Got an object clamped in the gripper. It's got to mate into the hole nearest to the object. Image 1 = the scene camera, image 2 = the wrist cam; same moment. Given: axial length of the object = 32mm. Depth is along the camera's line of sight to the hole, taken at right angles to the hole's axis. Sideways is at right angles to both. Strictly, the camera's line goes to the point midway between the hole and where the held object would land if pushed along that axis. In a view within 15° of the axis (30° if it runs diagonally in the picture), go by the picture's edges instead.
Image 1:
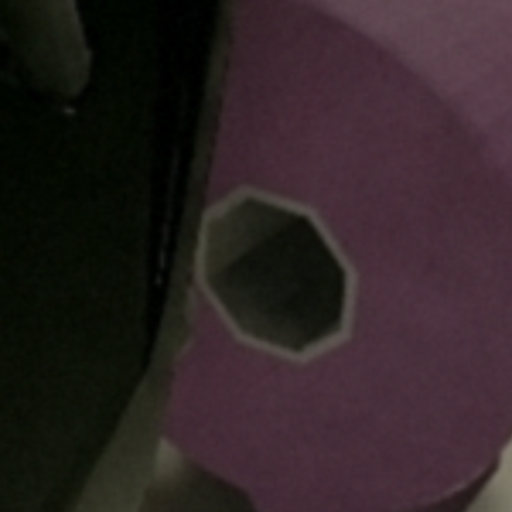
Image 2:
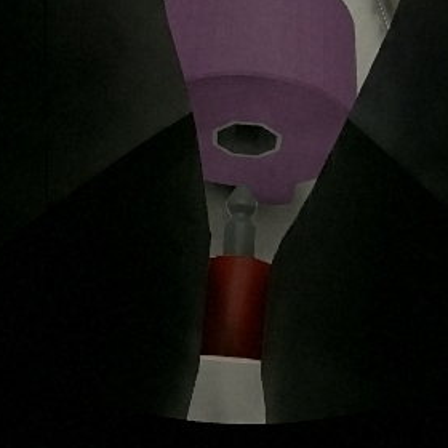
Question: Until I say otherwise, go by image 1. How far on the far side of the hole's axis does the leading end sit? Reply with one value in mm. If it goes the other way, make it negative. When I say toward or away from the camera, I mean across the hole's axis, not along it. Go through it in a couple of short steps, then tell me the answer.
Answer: Image 1: leading end at (185, 293), hole at (274, 277)
Image 2: leading end at (243, 185), hole at (246, 140)
Let g be the gap along the axis, d the offset away from image 1's camera, and s the offset downward in image 1
s ≈ -2.8 mm
In image 1 it looks 5.7 mm out along the axis: 0.65 g + 0.76 d + 0.01 s = 5.7
In image 2 it looks 0.0 mm across the axis (right is positive): -0.67 d + 0.74 s = 0.0
Solving: g = 12.4 mm, d = -3.1 mm
So: -3.1

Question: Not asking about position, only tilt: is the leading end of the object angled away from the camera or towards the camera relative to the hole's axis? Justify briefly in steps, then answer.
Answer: If it were straight, the object would be seen about 44° from end-on
It's seen about 48° from end-on
Its rear end leans 48 - 44 = 4° away from the camera, so its leading end points towards the camera
So: Towards
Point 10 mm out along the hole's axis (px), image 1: (204, 329)
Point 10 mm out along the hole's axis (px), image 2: (243, 183)
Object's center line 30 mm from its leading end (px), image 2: (230, 350)
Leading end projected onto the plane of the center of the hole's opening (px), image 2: (247, 129)
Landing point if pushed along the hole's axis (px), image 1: (277, 230)
